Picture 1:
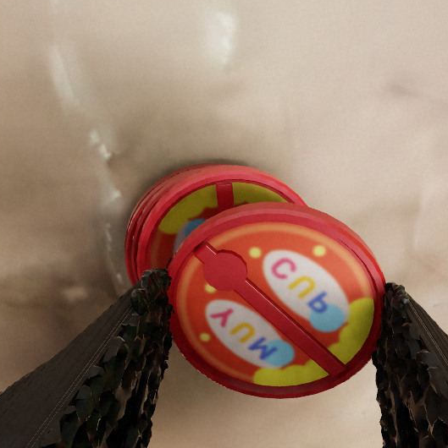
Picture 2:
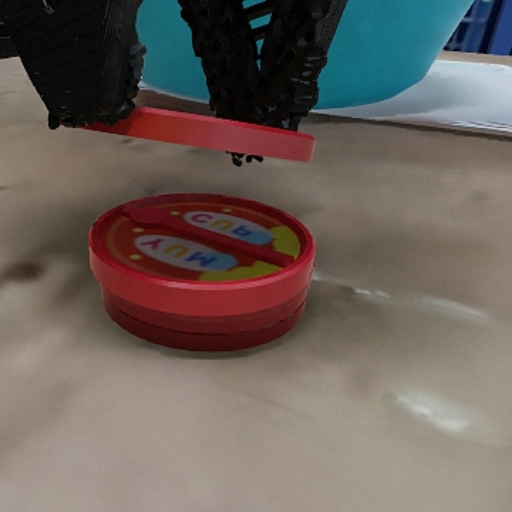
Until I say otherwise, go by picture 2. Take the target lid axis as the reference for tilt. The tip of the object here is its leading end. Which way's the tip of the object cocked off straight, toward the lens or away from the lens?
Toward
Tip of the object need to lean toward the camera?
No
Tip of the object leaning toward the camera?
Yes
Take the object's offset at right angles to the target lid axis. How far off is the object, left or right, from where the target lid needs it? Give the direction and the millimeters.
4.9 mm left
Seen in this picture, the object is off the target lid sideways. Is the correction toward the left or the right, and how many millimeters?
Toward the right, 4.9 mm
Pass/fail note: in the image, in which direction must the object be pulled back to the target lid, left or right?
Right
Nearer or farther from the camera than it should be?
nearer
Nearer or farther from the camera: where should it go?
farther
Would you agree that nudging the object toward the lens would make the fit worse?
Yes
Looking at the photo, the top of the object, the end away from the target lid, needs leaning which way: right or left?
left
